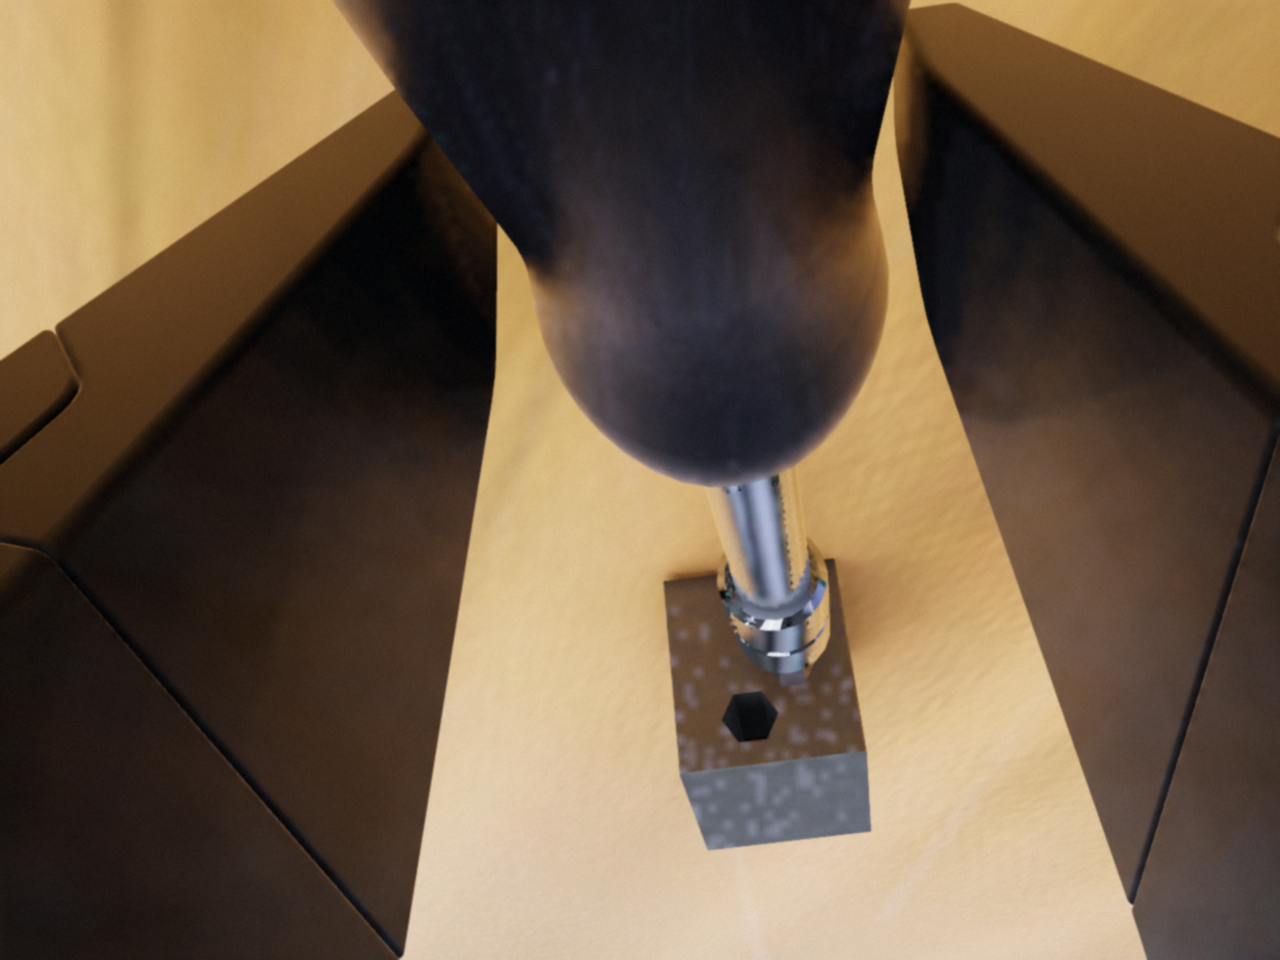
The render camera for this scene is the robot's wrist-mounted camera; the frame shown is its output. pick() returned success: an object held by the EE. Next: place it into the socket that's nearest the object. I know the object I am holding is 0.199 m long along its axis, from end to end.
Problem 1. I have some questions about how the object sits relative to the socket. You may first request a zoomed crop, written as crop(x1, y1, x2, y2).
crop(660, 540, 930, 810)
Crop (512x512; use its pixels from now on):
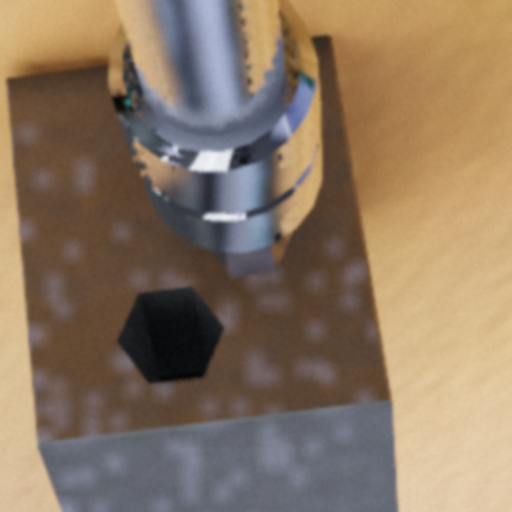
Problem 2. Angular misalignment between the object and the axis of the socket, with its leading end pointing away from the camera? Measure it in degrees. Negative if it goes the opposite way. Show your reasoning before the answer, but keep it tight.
If it were straight, the object would be seen about 25° from end-on
It's seen about 14° from end-on
Its back end leans 25 - 14 = 11° nearer to the camera, so its leading end points further from the camera
Answer: 11
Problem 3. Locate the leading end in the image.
[248, 240]
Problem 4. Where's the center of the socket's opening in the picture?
[170, 334]
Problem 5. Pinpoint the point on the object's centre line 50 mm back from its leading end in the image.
[208, 51]
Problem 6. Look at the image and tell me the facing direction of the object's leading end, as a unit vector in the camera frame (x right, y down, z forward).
[0.15, 0.36, 0.92]
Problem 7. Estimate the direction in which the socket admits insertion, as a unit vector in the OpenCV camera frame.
[0.16, 0.54, 0.83]
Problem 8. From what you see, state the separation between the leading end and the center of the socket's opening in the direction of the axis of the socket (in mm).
16.2 mm
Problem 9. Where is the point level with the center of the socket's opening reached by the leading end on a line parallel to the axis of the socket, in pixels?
[261, 321]
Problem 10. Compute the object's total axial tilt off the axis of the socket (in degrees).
12°
